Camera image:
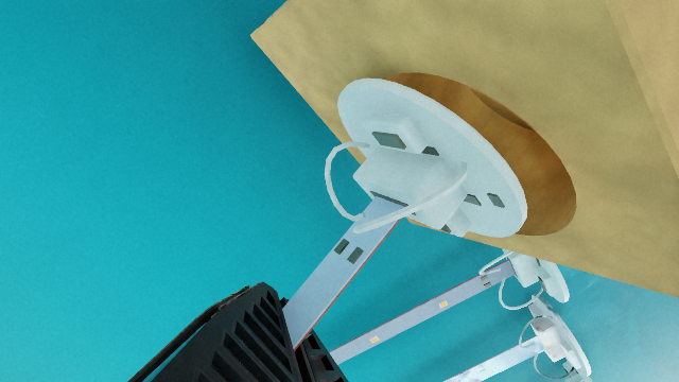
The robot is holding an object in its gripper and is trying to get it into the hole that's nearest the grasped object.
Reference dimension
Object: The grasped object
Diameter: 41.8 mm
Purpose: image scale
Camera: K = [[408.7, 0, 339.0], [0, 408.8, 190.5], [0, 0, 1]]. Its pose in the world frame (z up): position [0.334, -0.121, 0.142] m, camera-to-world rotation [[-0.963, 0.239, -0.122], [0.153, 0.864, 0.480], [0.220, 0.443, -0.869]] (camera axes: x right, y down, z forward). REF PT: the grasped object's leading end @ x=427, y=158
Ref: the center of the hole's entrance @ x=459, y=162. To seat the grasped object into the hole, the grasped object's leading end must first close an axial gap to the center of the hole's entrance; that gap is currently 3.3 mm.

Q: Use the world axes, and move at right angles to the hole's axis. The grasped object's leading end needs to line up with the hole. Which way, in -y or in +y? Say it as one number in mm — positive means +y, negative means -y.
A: 2.6

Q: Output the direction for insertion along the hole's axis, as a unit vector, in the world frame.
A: [-0.81, -0.42, -0.40]

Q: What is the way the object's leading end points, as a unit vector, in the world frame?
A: [-0.82, -0.46, -0.35]

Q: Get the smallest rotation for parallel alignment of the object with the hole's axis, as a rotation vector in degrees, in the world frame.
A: [2, -2, -2]

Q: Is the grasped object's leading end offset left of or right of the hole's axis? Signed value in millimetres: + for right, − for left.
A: -5.3

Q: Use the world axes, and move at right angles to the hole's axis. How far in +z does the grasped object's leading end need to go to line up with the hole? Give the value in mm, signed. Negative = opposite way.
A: 3.4

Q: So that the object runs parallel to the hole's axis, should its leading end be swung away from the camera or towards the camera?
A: away

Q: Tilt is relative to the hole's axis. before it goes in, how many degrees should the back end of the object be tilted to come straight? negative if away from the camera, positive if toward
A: +3.5°

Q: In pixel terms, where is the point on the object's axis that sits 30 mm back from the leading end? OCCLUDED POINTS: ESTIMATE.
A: x=328, y=279

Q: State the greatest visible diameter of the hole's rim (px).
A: 237 px

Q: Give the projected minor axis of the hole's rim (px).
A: 113 px

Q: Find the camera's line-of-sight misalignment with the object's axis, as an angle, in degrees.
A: 68.1°

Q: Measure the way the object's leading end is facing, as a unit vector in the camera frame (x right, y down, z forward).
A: [0.64, -0.75, 0.19]

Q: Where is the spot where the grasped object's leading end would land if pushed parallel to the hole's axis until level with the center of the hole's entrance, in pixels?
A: x=436, y=147
